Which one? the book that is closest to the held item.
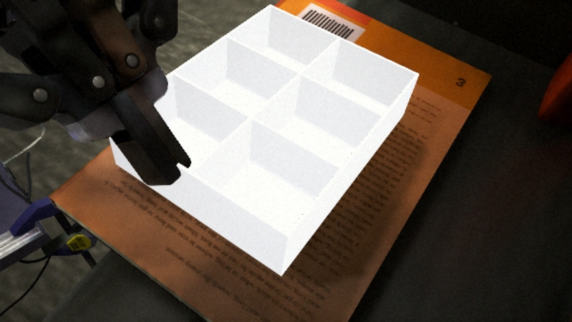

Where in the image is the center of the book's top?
(302, 126)
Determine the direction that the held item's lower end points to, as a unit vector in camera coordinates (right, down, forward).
[-0.11, 0.65, 0.75]
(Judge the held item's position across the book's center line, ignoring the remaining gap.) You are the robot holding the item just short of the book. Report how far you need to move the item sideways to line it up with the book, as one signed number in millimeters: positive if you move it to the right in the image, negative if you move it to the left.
+14 mm
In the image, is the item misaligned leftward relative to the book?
Yes
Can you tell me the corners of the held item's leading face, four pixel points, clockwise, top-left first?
(114, 164), (266, 47), (403, 116), (281, 276)
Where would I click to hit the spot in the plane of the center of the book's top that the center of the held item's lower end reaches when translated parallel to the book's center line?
(271, 149)
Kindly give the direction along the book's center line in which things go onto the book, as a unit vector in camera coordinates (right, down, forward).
[-0.09, 0.57, 0.82]
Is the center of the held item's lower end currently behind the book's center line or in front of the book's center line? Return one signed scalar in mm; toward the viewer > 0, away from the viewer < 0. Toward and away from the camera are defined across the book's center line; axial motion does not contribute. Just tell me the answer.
18
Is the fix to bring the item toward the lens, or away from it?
Away from the lens, 18 mm.
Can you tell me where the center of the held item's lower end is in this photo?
(272, 138)
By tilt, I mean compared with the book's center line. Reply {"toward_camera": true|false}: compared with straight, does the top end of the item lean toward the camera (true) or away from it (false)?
{"toward_camera": false}
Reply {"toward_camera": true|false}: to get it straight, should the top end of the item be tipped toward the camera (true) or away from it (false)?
{"toward_camera": true}
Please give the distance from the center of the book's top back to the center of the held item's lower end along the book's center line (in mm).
10 mm
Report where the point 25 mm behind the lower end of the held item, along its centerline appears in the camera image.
(277, 99)
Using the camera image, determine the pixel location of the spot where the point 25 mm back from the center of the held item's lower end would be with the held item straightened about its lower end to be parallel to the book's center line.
(276, 103)
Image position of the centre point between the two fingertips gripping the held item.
(169, 175)
